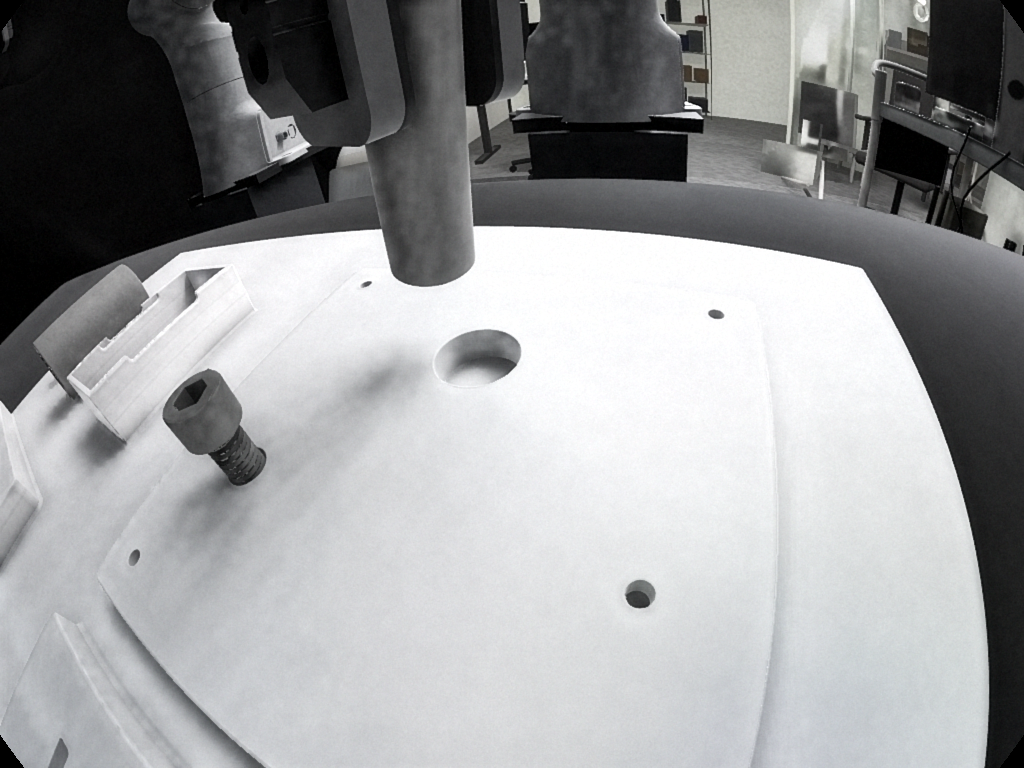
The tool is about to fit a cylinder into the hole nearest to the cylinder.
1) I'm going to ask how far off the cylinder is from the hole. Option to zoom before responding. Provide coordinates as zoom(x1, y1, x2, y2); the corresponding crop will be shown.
zoom(250, 0, 790, 540)
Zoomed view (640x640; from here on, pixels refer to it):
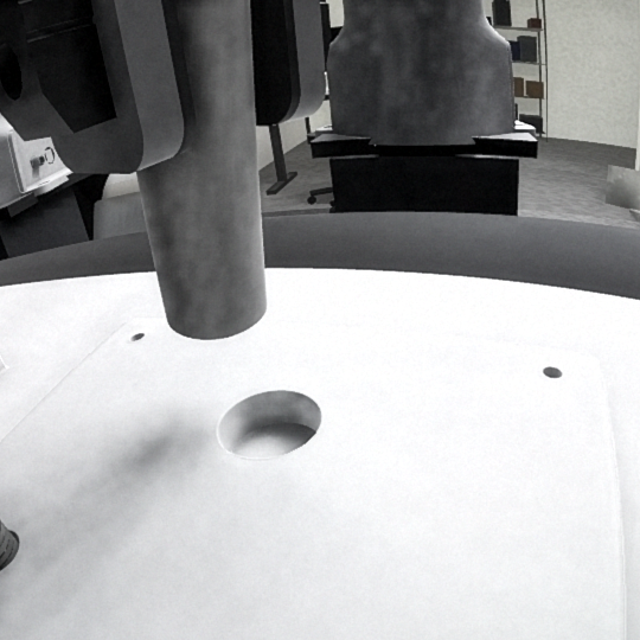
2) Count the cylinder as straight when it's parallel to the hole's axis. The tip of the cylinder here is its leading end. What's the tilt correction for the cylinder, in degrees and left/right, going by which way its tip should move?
5° right
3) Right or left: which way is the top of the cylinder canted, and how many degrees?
Right, 5 degrees
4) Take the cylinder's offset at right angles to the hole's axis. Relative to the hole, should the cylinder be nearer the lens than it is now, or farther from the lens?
Nearer
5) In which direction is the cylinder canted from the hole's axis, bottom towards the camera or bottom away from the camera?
Away
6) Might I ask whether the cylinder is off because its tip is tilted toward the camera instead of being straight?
No
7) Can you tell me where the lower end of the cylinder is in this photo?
(216, 311)
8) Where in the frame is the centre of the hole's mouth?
(268, 421)
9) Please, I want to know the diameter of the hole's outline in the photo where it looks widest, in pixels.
105 px
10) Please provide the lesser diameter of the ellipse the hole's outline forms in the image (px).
65 px
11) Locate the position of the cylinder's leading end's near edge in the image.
(222, 341)
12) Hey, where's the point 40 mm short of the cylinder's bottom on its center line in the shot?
(184, 51)
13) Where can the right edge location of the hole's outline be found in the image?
(319, 408)
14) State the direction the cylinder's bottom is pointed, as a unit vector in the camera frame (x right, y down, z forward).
[0.00, 0.63, 0.78]
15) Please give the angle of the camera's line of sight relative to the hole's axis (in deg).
52 deg
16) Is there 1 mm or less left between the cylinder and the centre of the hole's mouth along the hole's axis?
No
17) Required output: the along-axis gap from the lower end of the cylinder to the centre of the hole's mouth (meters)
0.017 m
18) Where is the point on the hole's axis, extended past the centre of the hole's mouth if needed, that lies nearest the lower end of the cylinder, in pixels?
(246, 328)
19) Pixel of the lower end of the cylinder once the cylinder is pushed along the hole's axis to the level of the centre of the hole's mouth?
(239, 398)
